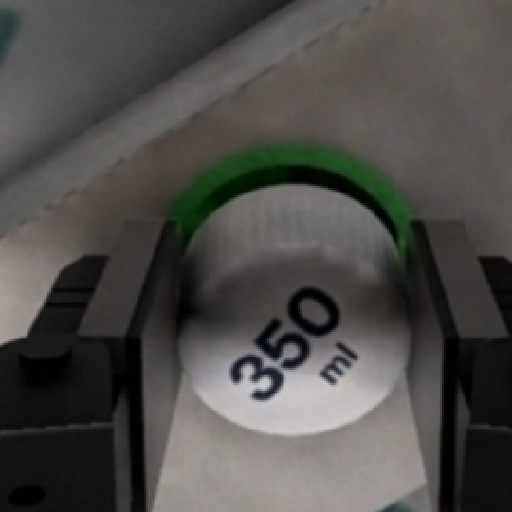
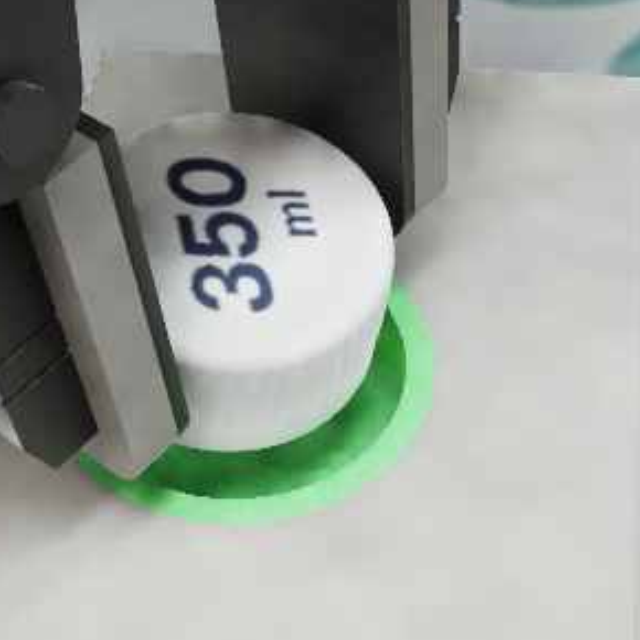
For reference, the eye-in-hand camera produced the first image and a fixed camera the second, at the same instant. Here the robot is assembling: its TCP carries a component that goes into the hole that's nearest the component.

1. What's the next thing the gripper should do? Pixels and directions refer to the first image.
Swing the component's back end 10.5° closer to the camera, pivoting on its leading end. Shift the component 2.0 mm farther from the camera. Then guide it straight in.
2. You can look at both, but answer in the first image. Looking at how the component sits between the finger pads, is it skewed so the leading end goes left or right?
left
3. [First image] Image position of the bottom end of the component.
(290, 278)
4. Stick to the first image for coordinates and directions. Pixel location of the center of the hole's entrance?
(289, 276)
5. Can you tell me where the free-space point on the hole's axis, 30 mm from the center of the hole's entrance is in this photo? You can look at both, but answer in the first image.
(299, 386)
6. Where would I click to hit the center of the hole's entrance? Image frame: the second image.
(241, 364)
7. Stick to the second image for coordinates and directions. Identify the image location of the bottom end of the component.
(223, 320)
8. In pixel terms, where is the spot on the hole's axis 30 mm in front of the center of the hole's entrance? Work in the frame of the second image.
(216, 132)
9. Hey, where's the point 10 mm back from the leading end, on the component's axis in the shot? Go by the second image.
(229, 258)
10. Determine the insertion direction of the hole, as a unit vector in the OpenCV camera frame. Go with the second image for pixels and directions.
[0.08, 0.64, 0.76]
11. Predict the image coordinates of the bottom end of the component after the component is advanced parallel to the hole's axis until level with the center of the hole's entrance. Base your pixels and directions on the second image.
(227, 354)
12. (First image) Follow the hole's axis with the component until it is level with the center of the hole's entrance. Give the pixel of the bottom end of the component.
(289, 263)
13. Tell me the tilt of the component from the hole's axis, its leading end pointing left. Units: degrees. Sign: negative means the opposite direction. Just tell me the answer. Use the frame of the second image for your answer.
+7.2
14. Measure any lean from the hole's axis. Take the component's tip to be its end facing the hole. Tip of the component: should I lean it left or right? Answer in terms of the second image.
Right.
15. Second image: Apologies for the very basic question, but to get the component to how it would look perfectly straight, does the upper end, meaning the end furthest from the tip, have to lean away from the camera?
Yes
